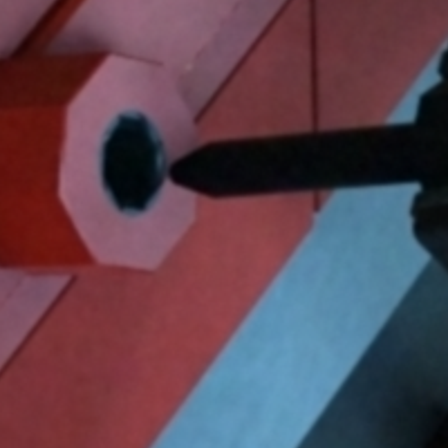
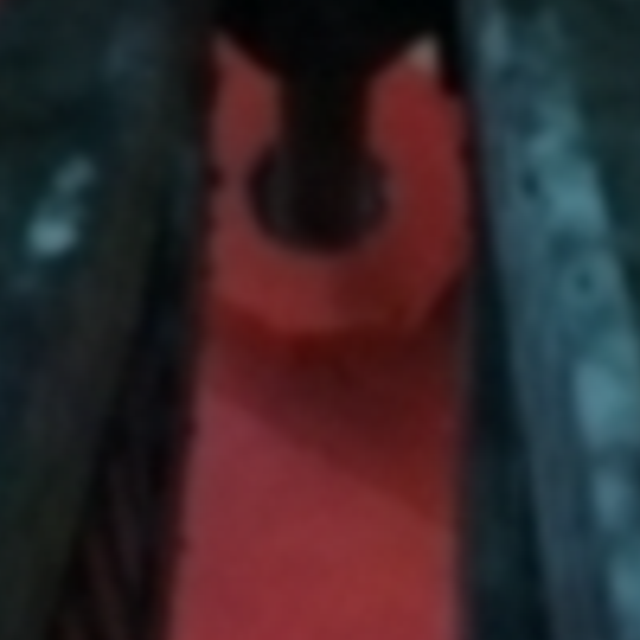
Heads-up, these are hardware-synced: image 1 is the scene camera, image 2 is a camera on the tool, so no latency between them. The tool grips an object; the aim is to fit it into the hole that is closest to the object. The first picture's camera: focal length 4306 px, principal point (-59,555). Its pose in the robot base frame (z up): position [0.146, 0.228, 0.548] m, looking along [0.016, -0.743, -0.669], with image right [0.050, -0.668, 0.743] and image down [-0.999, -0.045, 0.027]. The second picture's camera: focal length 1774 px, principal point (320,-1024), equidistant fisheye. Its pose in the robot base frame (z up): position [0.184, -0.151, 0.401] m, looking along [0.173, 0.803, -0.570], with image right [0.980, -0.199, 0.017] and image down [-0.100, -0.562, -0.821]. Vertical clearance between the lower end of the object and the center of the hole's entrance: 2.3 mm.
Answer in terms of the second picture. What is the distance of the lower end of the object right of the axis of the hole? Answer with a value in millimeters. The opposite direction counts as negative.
+0.6

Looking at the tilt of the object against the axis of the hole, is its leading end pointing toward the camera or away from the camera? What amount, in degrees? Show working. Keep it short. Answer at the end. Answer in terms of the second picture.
Leading end at (322,237)
30 mm back along its center line: (324,55)
If it were straight, that would be at (332,116)
The difference has a component of 62.2 px away from the camera
At about 15.17 px/mm, that's 62.2 / 15.17 = 4.1 mm
Its tail end leans asin(4.1 / 30) = 8° that way, so its leading end points toward the camera
=> 8° toward

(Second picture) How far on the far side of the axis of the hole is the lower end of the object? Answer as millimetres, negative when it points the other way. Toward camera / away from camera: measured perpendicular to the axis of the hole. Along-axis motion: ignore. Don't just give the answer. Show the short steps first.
The second picture: leading end at (322,237), hole at (318,190)
The first picture: leading end at (175,173), hole at (132,163)
Let g be the gap along the axis, d the offset away from the second picture's camera, and s the offset to the right in the second picture
s ≈ 0.6 mm
In the second picture it looks -3.6 mm out along the axis: 0.28 g + 0.96 d - 0.01 s = -3.6
In the first picture it looks 4.5 mm out along the axis: 0.77 g - 0.58 d + 0.25 s = 4.5
Solving: g = 2.3 mm, d = -4.4 mm
=> -4.4

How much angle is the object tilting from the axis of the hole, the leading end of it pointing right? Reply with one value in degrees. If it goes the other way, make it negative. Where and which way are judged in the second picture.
+1
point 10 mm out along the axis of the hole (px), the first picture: (208,160)
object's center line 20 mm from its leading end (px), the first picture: (312,161)
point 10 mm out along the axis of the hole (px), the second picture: (320,153)
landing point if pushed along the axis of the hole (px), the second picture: (322,244)
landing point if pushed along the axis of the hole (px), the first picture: (158,174)

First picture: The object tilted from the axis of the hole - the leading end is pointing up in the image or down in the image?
down

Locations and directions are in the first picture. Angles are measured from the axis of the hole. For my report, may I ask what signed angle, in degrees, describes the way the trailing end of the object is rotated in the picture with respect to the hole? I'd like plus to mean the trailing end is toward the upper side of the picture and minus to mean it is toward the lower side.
+2°

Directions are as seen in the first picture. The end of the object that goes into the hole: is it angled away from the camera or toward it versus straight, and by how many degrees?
Away from the camera, 8°

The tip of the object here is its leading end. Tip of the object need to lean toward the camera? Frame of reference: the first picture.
Yes
